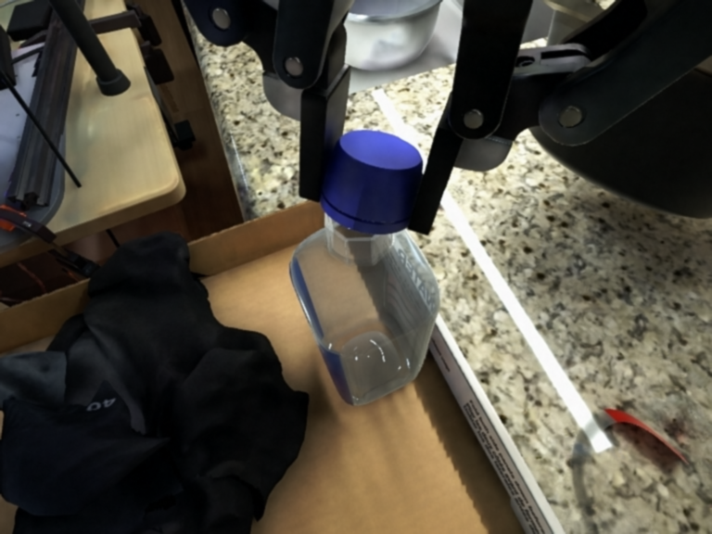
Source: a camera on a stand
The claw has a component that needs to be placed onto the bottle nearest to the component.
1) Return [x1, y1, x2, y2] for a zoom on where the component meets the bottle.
[270, 120, 460, 310]
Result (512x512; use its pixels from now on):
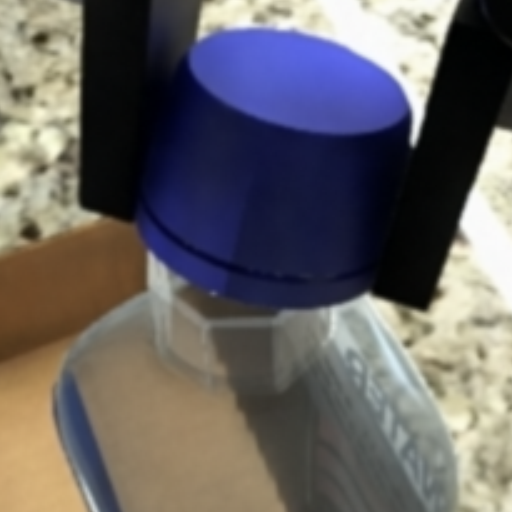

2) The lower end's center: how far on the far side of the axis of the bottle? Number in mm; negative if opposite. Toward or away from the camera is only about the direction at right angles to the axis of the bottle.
-4.9

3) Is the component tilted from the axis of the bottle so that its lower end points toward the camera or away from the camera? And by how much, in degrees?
18 degrees toward

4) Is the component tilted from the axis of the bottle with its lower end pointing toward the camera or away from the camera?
Toward

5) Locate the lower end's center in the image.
[261, 238]

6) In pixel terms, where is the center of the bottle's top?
[239, 250]

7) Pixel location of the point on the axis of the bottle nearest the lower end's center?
[236, 208]

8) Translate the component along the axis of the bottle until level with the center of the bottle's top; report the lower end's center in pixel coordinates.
[263, 279]

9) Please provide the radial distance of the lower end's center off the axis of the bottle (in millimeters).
5.7
